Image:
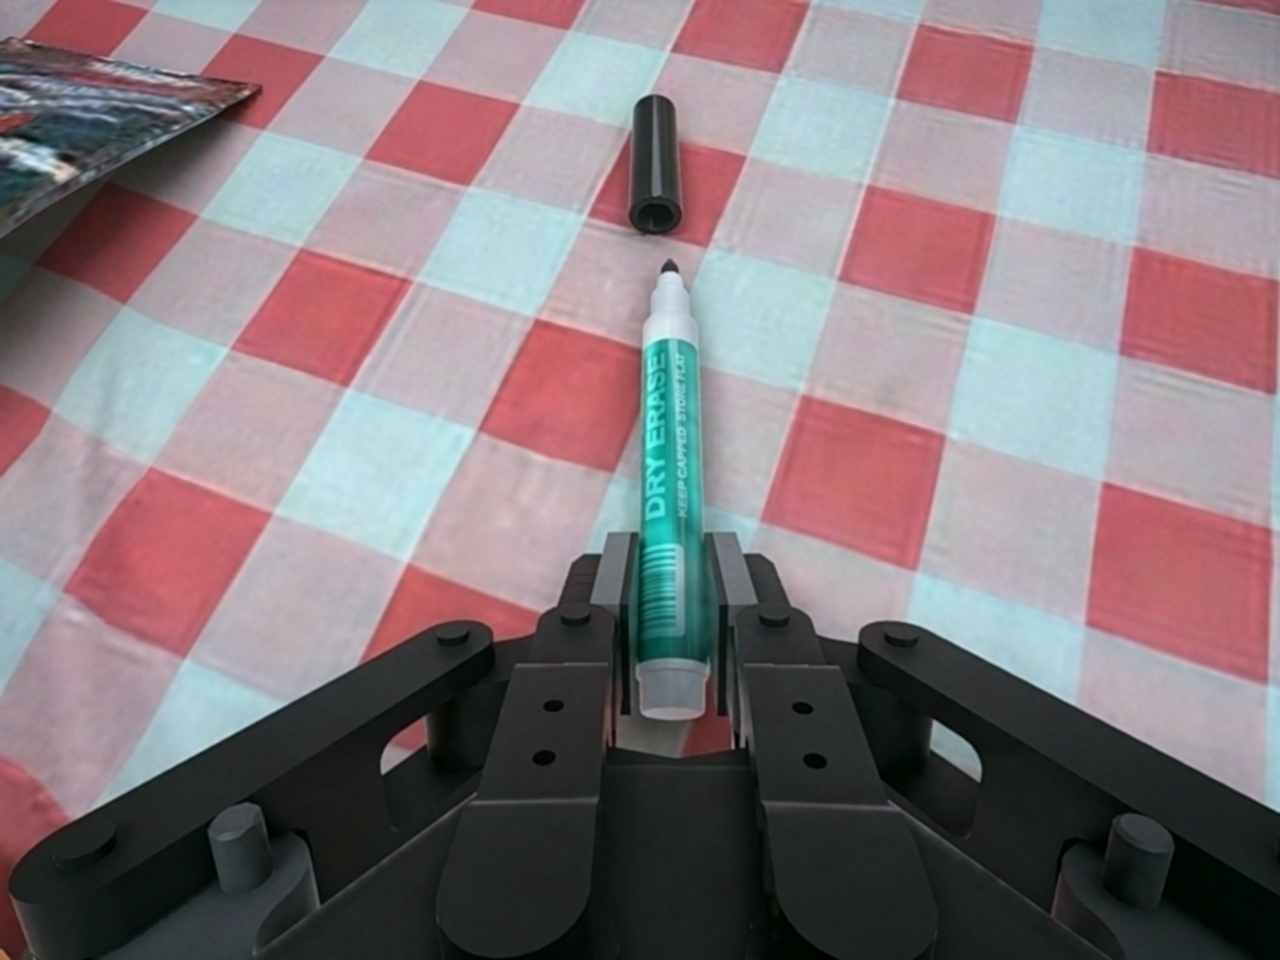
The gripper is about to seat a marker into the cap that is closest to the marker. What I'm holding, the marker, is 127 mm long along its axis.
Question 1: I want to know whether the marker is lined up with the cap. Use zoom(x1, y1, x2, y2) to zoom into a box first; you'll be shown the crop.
zoom(560, 160, 770, 370)
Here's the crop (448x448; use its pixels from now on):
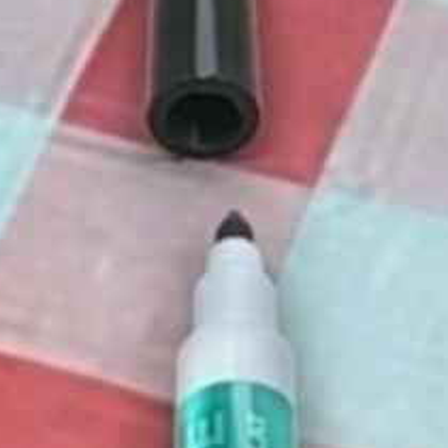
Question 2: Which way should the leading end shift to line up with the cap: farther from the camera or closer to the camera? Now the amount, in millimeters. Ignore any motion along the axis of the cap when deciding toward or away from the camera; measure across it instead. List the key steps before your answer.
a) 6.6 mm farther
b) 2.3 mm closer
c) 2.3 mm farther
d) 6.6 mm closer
Leading end at (234, 213), cap at (203, 120)
Gap along the axis ≈ 18.4 mm
Pushed straight in, it lands at (232, 108)
Its miss has a component of 11.8 px closer to the camera
Scale that way ≈ 5.23 px/mm
Offset = 11.8 / 5.23 = 2.3 mm
Answer: c
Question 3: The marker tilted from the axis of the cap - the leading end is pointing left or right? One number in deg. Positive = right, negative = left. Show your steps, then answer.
Leading end at (234, 213)
30 mm back along its center line: (235, 381)
If it were straight, that would be at (237, 400)
The difference has a component of 2.3 px left
At about 7.9 px/mm, that's 2.3 / 7.9 = 0.3 mm
Its tail end leans asin(0.3 / 30) = 1° that way, so its leading end points right
Answer: 1
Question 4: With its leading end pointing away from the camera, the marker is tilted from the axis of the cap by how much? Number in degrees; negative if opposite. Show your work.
If it were straight, the marker would be seen about 50° from end-on
It's seen about 42° from end-on
Its tail end leans 50 - 42 = 8° closer to the camera, so its leading end points farther from the camera
Answer: 8
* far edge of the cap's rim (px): (204, 148)
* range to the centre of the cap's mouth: 22.8 cm
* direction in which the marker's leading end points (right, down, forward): [0.02, -0.86, 0.50]
